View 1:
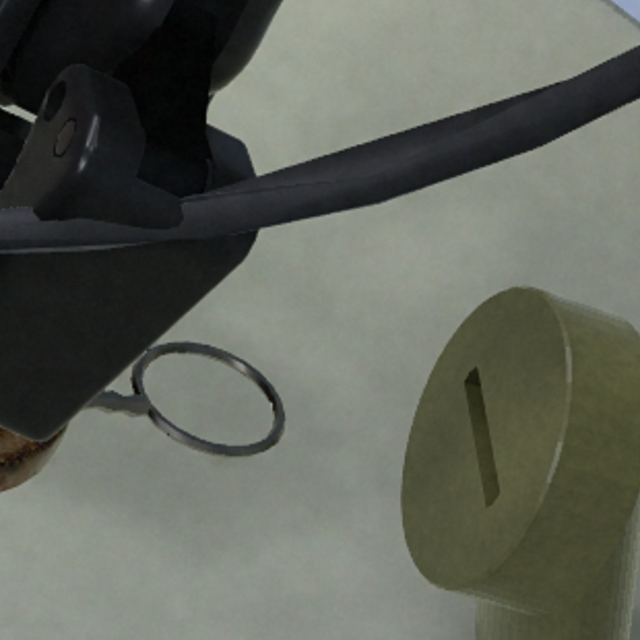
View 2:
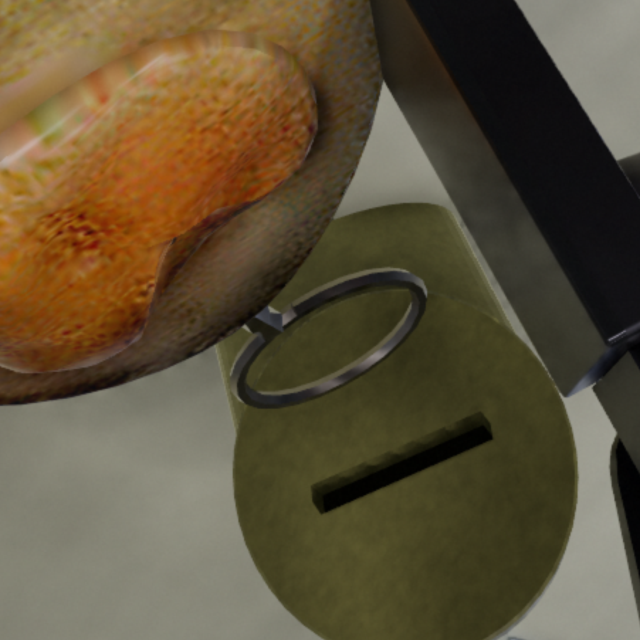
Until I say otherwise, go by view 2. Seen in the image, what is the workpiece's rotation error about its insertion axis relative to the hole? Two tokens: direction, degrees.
anticlockwise 6
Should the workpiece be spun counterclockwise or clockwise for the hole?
Clockwise
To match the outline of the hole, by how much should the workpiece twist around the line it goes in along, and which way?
Clockwise, 6°.
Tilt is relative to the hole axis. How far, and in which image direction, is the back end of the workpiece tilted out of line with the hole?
4° to the left
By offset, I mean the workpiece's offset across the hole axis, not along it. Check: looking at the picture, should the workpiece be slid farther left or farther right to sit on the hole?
Farther right
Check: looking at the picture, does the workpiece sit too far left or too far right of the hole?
Too far left
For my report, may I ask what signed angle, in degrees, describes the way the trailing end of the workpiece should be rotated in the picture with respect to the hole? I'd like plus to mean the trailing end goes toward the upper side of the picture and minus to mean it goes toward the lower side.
-7°
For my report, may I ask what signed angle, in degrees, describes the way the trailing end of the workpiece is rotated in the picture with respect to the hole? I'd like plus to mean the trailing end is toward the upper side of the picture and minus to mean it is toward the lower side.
+7°
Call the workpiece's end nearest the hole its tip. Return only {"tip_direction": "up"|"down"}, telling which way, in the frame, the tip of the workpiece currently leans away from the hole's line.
{"tip_direction": "down"}
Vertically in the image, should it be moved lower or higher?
Lower
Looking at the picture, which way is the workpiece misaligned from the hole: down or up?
Up
